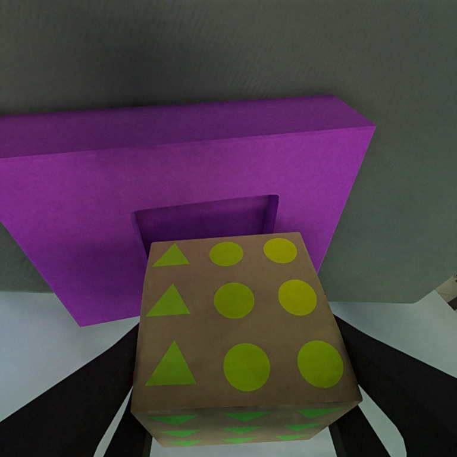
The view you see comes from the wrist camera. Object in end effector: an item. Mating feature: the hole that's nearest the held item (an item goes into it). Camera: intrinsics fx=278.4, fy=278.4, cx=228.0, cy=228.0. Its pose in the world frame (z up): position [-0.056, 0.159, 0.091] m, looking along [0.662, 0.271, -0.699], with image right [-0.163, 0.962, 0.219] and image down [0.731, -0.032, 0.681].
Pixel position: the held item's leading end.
(229, 279)

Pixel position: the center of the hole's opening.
(209, 252)

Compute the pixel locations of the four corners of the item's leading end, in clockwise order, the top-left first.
(151, 241), (301, 230), (286, 306), (178, 314)

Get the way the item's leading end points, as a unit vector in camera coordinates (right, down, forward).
[-0.05, -0.71, 0.71]

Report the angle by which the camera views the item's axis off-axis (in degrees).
55°

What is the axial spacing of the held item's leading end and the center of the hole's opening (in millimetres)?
15.7 mm

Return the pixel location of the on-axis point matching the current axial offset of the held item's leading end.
(216, 278)

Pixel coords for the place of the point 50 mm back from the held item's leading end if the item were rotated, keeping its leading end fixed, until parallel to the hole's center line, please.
(263, 403)

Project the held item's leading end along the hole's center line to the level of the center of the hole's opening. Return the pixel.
(222, 253)

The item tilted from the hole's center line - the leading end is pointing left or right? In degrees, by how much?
Right, 10°

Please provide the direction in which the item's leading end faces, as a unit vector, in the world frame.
[-0.04, 0.17, -0.98]

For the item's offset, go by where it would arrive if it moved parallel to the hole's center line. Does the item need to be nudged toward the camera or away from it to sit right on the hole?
Toward it

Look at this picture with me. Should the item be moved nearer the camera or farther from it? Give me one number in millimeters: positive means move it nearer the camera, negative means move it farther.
+3.1 mm

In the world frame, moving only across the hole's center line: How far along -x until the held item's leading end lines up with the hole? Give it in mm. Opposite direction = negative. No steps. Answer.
1.2

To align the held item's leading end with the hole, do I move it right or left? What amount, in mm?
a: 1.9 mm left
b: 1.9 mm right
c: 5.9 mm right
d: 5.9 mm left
d

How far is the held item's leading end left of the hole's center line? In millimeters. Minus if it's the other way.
-5.9

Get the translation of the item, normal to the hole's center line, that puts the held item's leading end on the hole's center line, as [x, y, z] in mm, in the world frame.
[-1.2, -6.6, 0.0]

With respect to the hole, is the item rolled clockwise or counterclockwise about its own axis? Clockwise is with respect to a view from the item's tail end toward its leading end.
Counterclockwise

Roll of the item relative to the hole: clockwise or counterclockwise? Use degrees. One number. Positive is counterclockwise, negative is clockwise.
4

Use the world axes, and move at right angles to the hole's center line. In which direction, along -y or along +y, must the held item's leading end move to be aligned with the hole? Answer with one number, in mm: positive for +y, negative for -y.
-6.6
